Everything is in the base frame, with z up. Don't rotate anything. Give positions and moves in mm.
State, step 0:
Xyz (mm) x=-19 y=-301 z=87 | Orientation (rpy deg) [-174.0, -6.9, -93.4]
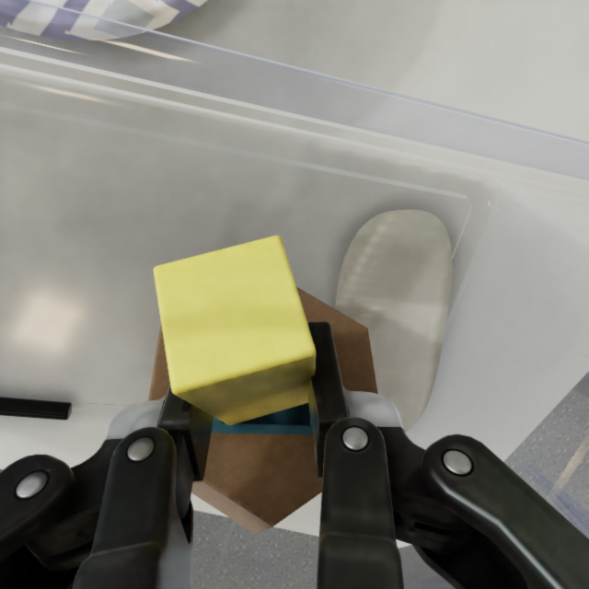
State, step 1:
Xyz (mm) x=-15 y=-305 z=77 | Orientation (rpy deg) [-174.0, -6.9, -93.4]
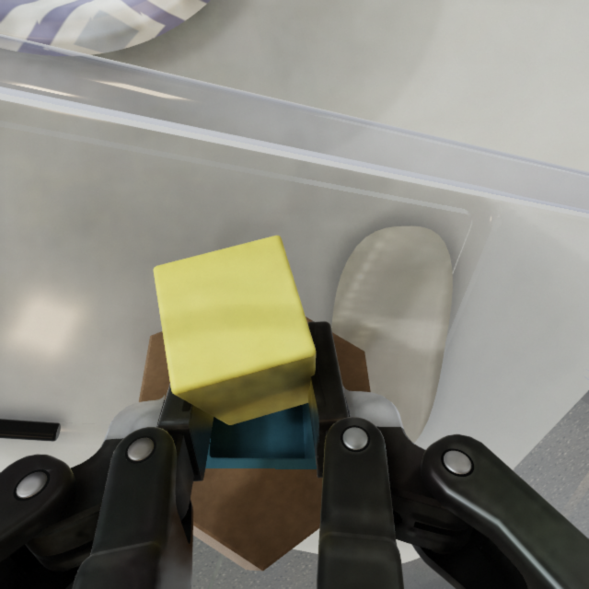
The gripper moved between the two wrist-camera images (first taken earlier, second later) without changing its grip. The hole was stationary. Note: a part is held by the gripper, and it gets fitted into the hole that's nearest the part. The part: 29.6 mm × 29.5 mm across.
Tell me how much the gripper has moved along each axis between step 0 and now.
x=4 y=-4 z=-10
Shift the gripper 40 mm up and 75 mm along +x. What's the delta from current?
x=75 y=0 z=40
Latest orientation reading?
[-174.0, -6.9, -93.4]
